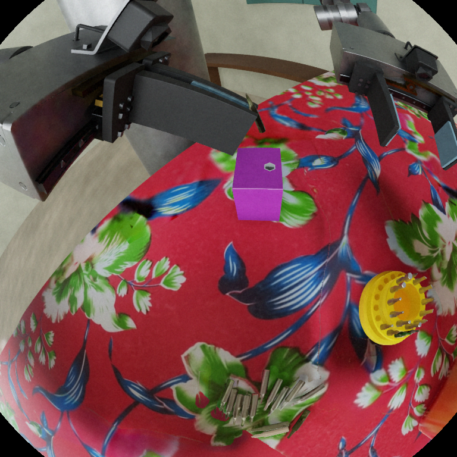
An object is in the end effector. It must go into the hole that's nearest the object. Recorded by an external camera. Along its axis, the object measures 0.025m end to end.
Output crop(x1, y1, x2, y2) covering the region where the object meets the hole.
crop(180, 70, 330, 220)
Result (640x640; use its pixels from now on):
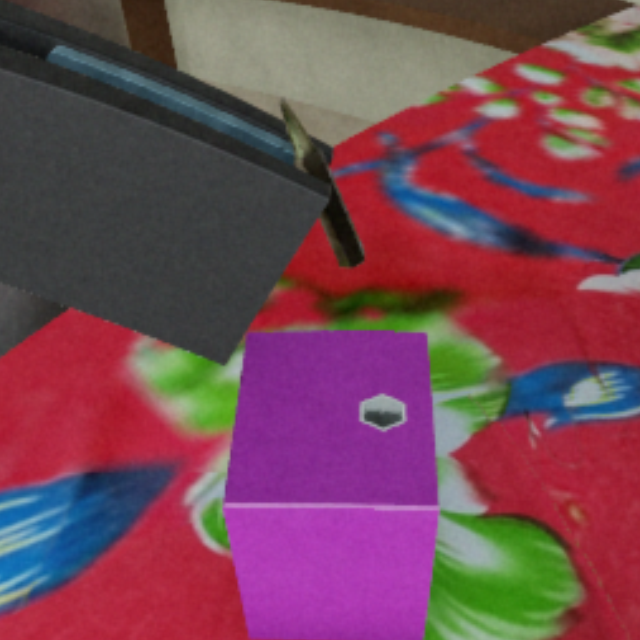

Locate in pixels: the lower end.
(353, 261)

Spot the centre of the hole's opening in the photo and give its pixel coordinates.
(382, 412)

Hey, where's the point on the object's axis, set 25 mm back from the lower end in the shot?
(281, 100)

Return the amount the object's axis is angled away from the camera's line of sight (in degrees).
63 degrees

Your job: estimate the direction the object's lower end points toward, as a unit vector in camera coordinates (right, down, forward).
[0.43, 0.54, 0.72]

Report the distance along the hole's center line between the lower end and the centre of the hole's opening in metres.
0.0315 m

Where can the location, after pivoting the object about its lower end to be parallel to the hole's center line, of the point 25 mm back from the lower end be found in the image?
(344, 96)

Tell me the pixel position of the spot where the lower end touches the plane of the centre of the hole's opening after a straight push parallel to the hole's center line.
(358, 421)

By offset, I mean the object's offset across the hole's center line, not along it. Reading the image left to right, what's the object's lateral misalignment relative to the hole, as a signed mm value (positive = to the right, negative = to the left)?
-4.0 mm

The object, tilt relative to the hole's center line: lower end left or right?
Right

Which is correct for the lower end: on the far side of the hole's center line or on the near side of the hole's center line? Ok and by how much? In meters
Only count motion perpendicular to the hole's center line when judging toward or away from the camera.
Near side, 0.0024 m

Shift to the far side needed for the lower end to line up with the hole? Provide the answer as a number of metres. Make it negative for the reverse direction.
0.0024

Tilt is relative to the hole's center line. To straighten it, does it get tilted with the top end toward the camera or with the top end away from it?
Top toward

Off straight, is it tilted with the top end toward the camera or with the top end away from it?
Top away
